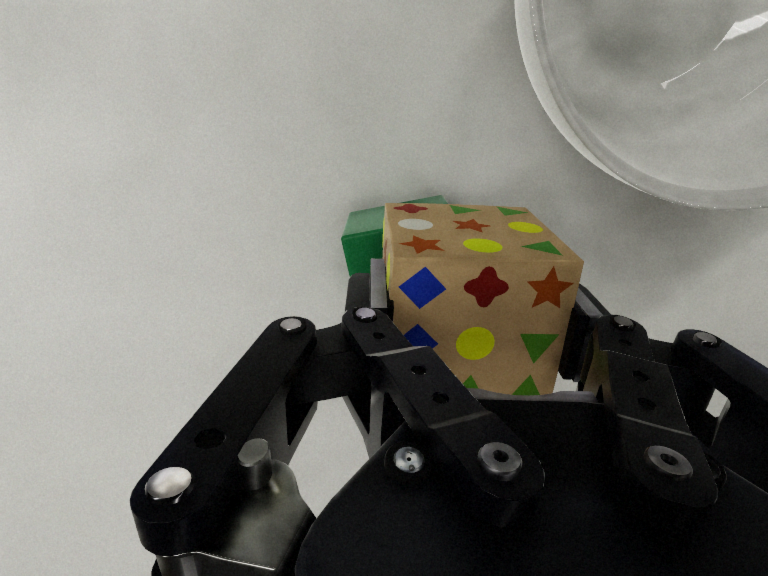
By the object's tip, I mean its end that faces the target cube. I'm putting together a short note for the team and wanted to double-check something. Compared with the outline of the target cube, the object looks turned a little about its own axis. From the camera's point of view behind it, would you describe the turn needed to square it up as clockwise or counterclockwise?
Counterclockwise
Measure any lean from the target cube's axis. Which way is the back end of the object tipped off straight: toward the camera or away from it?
The back end is tipped away from the camera.
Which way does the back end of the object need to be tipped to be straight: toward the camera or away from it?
The back end needs to be tipped toward the camera.
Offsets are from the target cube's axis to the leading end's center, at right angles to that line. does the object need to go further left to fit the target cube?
yes
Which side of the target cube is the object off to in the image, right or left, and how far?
Right, 17 mm
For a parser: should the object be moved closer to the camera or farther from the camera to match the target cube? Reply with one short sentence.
It should be moved farther from the camera.
